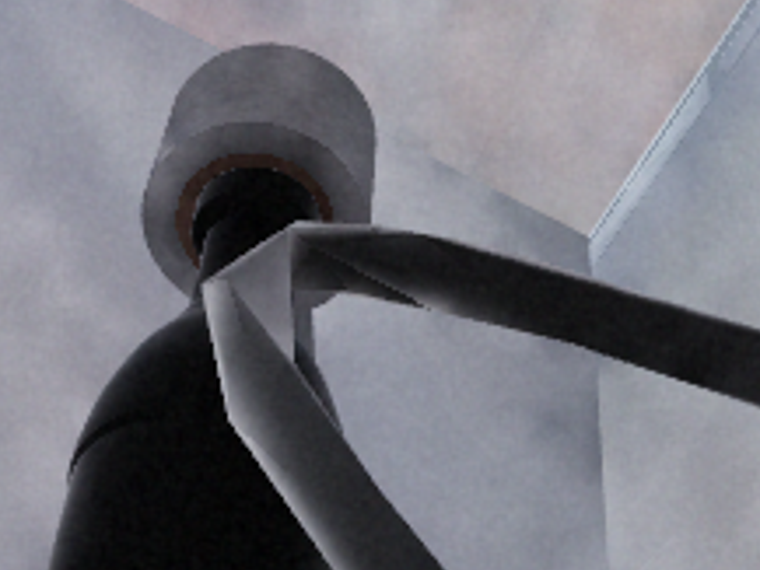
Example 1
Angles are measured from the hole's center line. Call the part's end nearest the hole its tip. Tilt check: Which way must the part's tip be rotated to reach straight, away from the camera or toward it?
The tip must be rotated 13° away from the camera.
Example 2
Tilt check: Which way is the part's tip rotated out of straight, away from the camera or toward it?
The tip is rotated 13° toward the camera.
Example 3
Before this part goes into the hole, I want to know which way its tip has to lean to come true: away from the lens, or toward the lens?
Away from the lens
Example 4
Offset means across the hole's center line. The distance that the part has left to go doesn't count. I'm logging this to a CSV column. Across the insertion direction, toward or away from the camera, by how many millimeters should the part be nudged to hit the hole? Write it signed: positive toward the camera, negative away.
-4.5
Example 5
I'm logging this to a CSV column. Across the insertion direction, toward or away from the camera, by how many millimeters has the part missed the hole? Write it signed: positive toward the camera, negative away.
4.5
